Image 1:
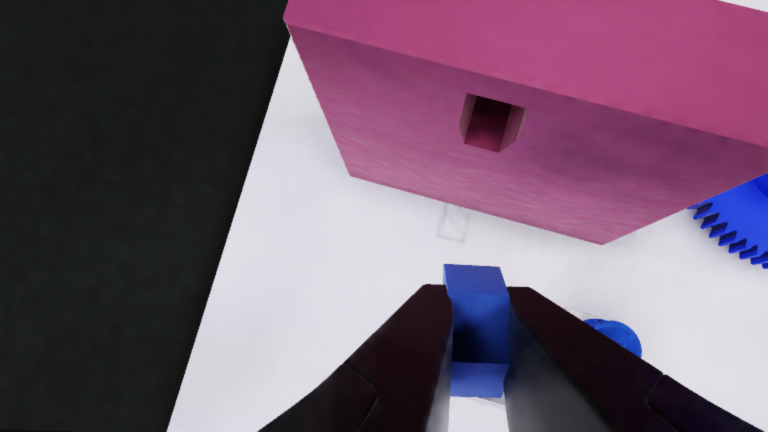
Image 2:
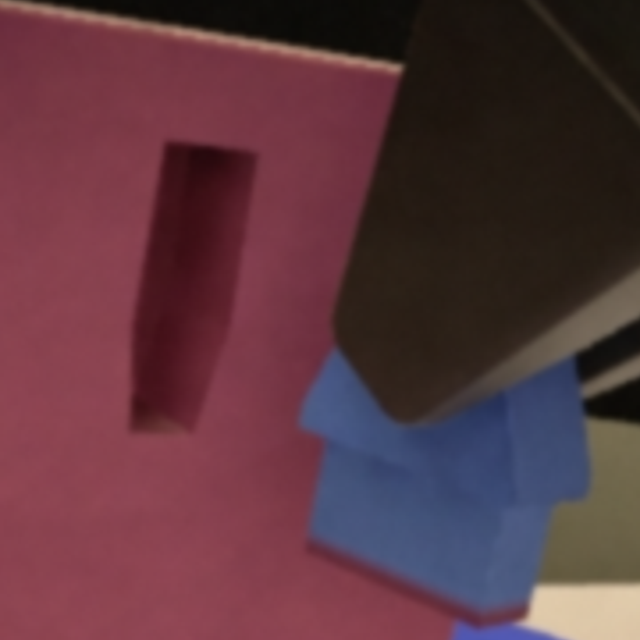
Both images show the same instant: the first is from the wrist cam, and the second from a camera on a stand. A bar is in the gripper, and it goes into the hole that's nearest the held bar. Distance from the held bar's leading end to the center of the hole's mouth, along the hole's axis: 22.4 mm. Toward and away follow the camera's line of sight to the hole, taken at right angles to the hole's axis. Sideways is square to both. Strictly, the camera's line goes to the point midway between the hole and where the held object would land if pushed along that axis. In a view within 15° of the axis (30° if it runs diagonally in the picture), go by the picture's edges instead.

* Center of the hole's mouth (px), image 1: (489, 127)
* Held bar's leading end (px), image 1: (472, 263)
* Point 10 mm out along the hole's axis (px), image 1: (473, 184)
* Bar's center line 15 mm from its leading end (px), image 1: (472, 356)
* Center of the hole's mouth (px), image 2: (187, 293)
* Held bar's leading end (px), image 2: (342, 391)
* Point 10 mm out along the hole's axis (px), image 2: (240, 320)
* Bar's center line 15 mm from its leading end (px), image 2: (488, 443)
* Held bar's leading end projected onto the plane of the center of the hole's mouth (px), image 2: (213, 322)
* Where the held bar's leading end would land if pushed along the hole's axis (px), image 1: (506, 136)
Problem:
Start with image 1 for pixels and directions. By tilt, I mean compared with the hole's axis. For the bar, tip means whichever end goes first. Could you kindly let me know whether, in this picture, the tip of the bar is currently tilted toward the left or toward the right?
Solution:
The tip is tilted toward the left.
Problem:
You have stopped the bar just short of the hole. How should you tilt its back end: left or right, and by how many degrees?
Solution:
Left, 15°
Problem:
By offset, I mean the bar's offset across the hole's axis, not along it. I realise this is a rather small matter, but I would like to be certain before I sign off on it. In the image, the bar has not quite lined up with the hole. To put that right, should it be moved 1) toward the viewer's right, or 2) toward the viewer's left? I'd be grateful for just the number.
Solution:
2
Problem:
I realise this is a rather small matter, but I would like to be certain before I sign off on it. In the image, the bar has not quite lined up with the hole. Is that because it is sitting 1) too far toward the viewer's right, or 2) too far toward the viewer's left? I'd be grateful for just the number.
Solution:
1
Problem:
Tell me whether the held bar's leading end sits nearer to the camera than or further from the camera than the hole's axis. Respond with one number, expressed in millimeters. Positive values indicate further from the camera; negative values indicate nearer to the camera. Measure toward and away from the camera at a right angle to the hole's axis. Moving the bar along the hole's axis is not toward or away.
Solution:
2.7
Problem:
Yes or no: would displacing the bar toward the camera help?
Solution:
Yes
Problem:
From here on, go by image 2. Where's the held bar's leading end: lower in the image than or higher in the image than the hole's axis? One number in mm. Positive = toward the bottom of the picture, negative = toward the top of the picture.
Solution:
1.3
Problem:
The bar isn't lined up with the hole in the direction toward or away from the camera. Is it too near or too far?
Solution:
Too far
